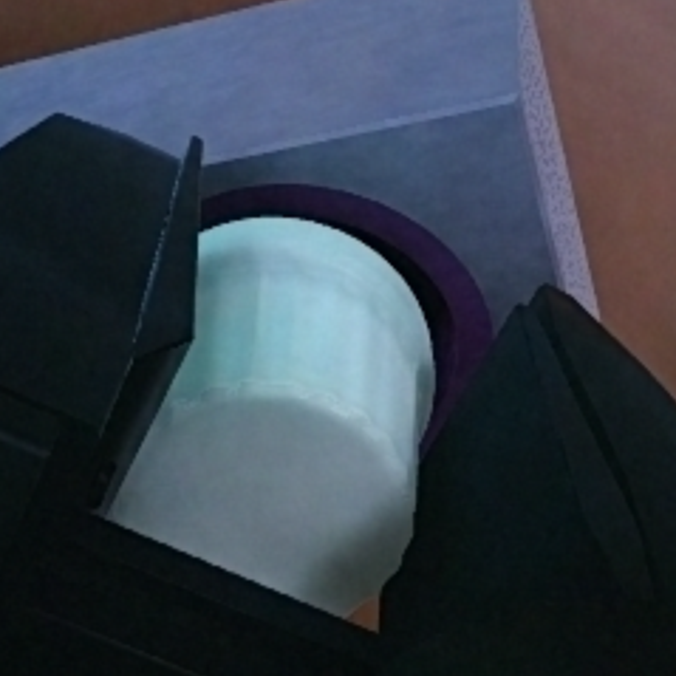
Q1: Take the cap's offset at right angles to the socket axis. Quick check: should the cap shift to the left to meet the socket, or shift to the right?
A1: It should shift to the right.
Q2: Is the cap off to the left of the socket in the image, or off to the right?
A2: It's off to the left.
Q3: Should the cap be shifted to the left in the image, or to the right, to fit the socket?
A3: It should be shifted to the right.
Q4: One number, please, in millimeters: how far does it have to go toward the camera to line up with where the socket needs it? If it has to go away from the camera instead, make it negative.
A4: -2.6 mm
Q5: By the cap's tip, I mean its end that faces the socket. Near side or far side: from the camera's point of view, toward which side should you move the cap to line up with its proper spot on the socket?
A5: Far side
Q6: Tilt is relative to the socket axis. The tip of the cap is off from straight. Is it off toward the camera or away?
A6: away
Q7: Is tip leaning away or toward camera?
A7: away
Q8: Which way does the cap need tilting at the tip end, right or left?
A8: Right
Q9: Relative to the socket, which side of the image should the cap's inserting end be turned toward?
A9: Right
